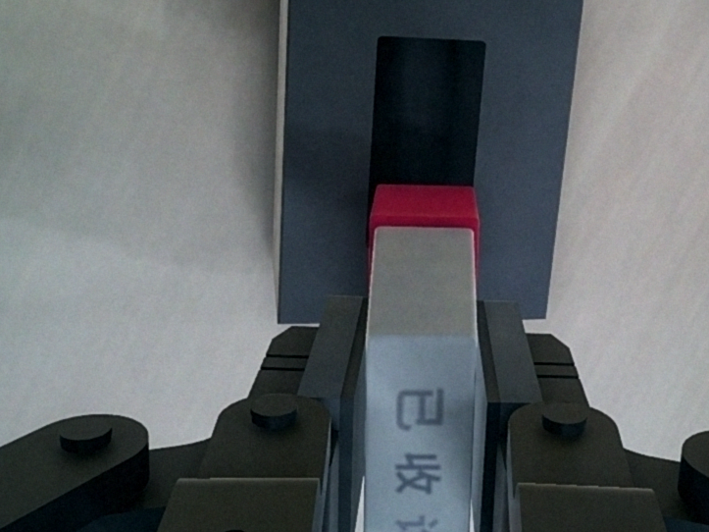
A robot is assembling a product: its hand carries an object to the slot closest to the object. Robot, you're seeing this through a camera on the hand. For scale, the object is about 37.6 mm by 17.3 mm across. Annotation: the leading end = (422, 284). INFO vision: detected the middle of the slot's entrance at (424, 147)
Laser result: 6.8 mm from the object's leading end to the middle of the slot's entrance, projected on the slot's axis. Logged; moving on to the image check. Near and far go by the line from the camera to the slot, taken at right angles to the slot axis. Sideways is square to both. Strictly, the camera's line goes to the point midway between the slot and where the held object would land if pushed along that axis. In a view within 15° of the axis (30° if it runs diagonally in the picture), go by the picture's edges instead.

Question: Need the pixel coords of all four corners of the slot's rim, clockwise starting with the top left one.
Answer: (377, 35), (486, 40), (467, 248), (364, 249)
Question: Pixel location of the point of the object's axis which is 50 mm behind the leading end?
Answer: (419, 411)
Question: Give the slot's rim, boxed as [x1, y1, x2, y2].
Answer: [364, 35, 486, 249]
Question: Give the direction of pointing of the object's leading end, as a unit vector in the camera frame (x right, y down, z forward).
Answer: [-0.05, -0.23, 0.97]
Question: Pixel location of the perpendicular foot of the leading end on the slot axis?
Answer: (431, 158)
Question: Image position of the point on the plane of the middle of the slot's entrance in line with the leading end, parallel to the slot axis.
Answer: (416, 269)
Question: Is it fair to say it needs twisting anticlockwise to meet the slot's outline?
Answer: No
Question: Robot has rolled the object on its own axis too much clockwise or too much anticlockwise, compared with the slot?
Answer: anticlockwise
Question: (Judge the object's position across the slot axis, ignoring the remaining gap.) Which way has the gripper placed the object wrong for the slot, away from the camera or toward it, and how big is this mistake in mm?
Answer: Away from the camera, 21 mm.
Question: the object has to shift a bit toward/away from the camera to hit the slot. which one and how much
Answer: toward, 21 mm
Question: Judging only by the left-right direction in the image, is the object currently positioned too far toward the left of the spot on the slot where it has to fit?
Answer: Yes
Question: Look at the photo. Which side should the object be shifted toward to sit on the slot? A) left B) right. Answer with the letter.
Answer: B
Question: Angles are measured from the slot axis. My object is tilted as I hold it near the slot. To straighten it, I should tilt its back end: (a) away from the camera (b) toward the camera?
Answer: a
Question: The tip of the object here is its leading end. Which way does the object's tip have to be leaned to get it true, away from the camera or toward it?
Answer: Toward
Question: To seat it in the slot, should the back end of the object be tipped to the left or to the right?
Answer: right
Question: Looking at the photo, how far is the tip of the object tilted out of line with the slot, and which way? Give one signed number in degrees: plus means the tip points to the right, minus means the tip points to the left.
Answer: 7.1°
